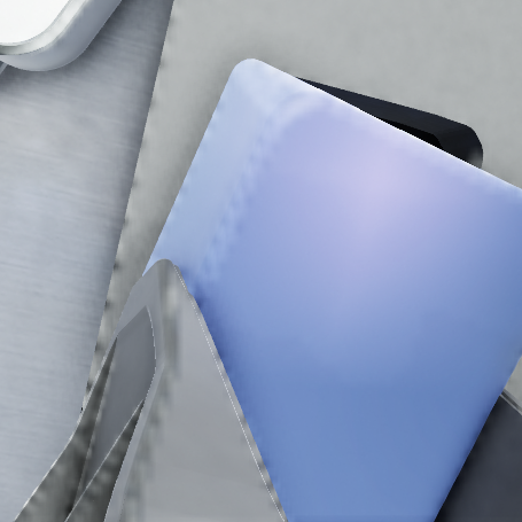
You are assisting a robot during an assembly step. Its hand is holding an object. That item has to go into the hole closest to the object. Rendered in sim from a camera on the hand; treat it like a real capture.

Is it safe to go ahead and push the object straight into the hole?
Not yet. Tilt the object's back end 8° left and 14° up in the image, pivoting on its leading end. Twist it 9° counterclockwise, as seen from its back end. Move the object 11 mm right and 3 mm up in the image. Then guide it straight in.

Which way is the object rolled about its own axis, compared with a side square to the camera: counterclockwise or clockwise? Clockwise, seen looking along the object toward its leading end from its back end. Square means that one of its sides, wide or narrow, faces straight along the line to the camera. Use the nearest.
counterclockwise

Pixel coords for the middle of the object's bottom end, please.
(287, 286)

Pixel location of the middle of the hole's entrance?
(326, 266)

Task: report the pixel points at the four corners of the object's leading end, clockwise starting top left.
(239, 48), (476, 168), (325, 475), (78, 415)

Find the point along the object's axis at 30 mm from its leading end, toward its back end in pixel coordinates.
(347, 348)

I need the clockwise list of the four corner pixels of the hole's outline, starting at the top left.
(231, 57), (490, 129), (414, 457), (150, 412)

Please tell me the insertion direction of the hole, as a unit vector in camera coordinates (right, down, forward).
[-0.21, -0.06, 0.98]

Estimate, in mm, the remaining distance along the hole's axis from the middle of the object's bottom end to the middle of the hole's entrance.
12 mm

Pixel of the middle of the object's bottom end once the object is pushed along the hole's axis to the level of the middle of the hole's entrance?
(276, 280)

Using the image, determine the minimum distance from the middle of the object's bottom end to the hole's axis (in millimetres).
11 mm

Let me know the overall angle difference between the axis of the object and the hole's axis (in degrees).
16°
